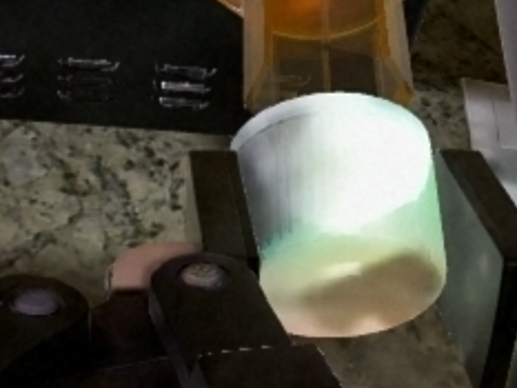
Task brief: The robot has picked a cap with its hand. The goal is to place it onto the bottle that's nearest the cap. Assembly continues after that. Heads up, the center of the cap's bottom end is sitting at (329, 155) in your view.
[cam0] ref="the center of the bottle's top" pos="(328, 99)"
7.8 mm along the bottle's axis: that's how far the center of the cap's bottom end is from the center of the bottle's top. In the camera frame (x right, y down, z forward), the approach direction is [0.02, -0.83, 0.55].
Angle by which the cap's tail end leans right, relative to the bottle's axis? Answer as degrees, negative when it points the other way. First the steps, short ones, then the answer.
Leading end at (329, 155)
20 mm back along its center line: (335, 264)
If it were straight, that would be at (336, 263)
The difference has a component of 0.4 px left
At about 6.84 px/mm, that's 0.4 / 6.84 = 0.1 mm
Its tail end leans asin(0.1 / 20) = 0° that way
=> 0
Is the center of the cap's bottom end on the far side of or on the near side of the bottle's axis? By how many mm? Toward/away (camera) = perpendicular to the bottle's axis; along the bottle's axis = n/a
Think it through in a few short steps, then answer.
Leading end at (329, 155), bottle at (328, 99)
Gap along the axis ≈ 7.8 mm
Pushed straight on, it lands at (326, 116)
Its miss has a component of 17.1 px to the far side
Scale that way ≈ 4.04 px/mm
Offset = 17.1 / 4.04 = 4.2 mm
=> far side, 4.2 mm
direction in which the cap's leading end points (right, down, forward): [0.02, -0.84, 0.54]
